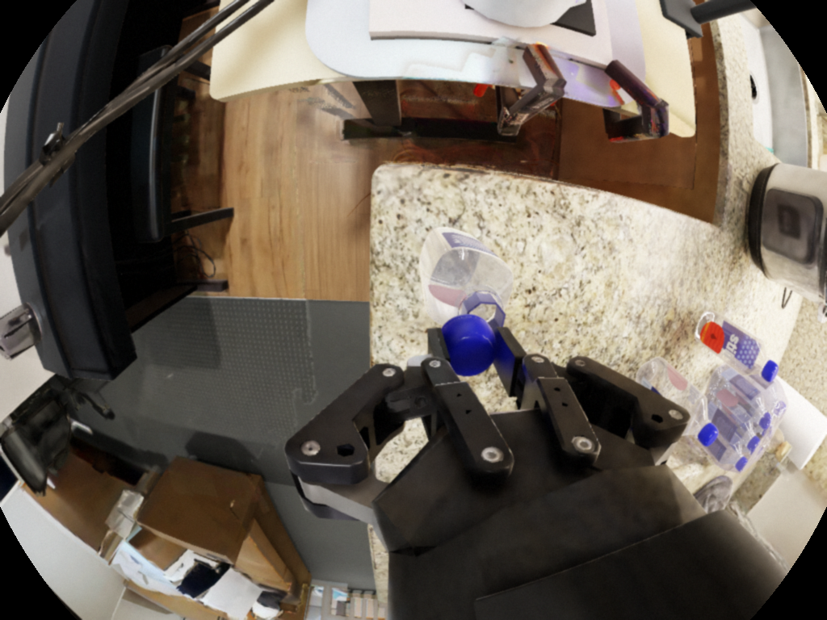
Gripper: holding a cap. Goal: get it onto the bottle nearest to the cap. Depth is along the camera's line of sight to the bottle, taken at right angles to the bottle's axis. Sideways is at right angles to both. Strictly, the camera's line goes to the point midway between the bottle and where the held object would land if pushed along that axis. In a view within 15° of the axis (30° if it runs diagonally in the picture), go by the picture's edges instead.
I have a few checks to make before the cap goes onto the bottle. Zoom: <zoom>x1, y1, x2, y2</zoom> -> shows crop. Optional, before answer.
<zoom>400, 260, 560, 420</zoom>
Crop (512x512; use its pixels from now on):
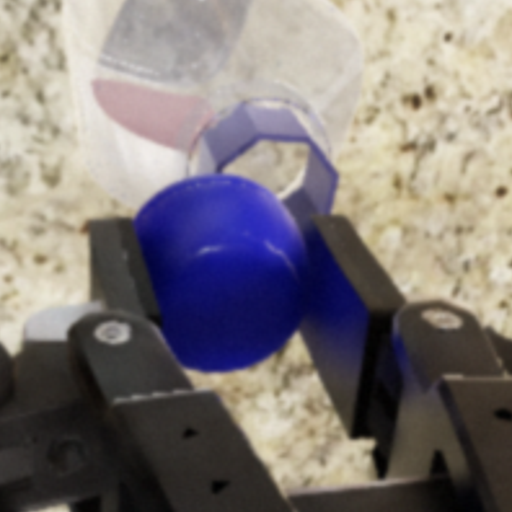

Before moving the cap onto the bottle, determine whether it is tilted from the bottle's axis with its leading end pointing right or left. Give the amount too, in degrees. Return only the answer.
2 degrees right

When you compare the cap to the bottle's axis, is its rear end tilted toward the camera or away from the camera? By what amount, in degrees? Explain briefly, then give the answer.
If it were straight, the cap would be seen about 29° from end-on
It's seen about 34° from end-on
Its rear end leans 34 - 29 = 5° away from the camera, so its leading end points toward the camera
Final answer: 5 degrees away
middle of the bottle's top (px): (274, 194)
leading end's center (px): (208, 246)
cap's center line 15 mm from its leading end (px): (222, 294)
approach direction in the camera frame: [-0.02, -0.38, 0.92]
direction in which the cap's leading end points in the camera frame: [-0.02, -0.46, 0.89]
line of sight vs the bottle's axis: 28 degrees
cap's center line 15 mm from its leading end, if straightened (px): (222, 287)
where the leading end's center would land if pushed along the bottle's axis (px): (195, 211)
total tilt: 5 degrees
